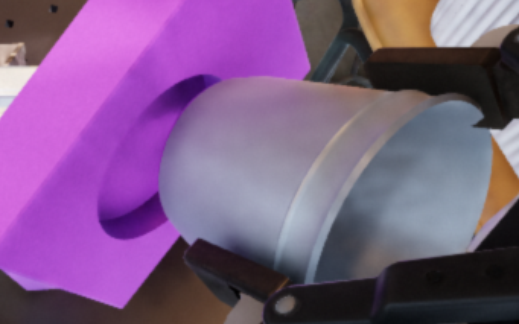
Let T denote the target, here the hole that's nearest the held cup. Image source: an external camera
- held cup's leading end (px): (220, 159)
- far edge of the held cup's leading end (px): (262, 187)
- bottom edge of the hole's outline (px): (115, 238)
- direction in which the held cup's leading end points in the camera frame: [-0.57, -0.39, 0.72]
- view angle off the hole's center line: 61°
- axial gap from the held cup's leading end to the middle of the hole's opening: 11.6 mm
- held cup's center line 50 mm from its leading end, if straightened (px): (341, 241)
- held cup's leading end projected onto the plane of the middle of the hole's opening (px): (195, 142)
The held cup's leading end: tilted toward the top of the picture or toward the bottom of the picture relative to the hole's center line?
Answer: down
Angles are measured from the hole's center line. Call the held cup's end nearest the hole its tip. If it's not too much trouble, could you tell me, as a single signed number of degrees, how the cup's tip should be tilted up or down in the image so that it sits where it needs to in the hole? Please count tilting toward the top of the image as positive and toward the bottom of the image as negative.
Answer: +7°
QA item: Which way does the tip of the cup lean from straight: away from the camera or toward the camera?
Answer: The tip leans 18° away from the camera.
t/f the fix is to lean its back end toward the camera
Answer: false
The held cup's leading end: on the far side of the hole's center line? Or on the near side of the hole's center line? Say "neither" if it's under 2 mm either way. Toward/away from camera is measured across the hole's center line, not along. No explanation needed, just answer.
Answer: far side
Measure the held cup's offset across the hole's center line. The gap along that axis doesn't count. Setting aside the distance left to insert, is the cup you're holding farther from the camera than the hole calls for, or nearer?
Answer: Farther
